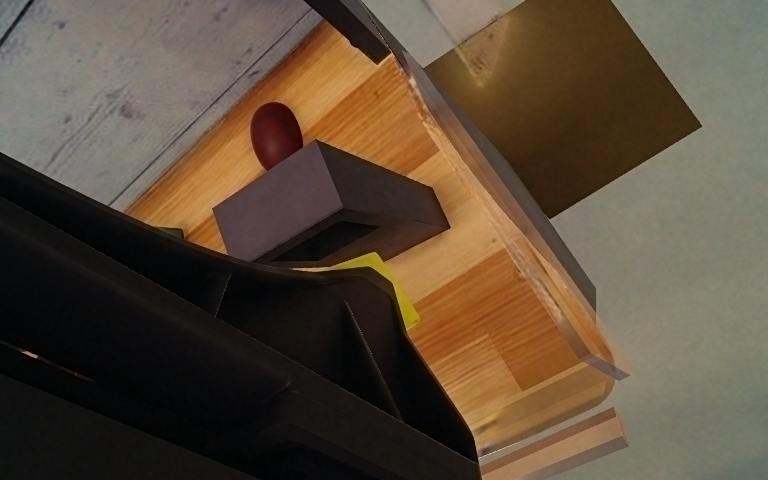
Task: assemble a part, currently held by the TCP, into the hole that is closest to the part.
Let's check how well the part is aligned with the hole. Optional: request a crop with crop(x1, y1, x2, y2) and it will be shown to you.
crop(150, 160, 400, 410)
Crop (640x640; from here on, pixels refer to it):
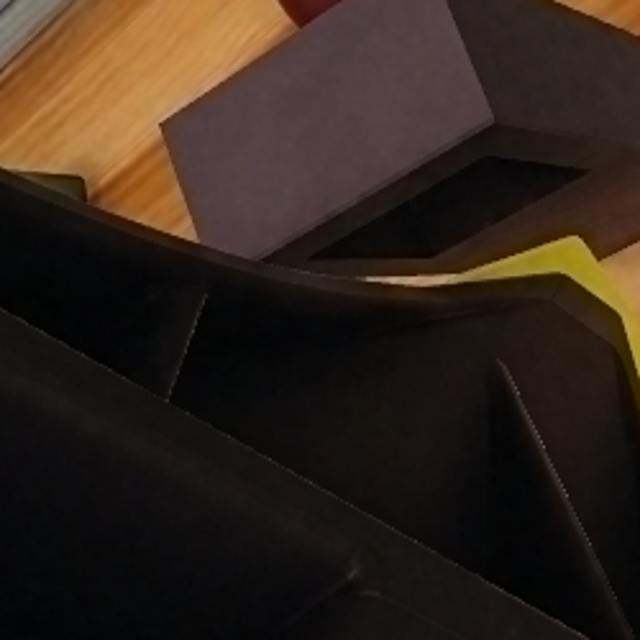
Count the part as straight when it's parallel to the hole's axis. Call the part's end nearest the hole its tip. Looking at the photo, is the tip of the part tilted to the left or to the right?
To the left.
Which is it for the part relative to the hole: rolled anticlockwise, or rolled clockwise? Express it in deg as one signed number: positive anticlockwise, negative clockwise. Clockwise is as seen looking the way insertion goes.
13.5
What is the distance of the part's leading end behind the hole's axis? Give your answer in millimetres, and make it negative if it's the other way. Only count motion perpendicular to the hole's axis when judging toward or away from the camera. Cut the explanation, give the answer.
0
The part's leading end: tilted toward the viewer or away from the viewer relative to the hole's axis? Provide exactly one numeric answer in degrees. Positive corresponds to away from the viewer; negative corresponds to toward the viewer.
2.5
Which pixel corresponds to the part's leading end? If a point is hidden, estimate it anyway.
(454, 306)
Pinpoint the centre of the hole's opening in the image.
(455, 212)
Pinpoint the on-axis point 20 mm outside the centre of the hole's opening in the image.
(508, 345)
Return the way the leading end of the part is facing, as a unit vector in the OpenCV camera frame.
[-0.54, -0.81, 0.23]
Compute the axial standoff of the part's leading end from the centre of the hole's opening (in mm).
12 mm
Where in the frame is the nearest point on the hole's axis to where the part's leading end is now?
(487, 293)
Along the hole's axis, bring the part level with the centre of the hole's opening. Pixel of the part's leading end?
(422, 225)
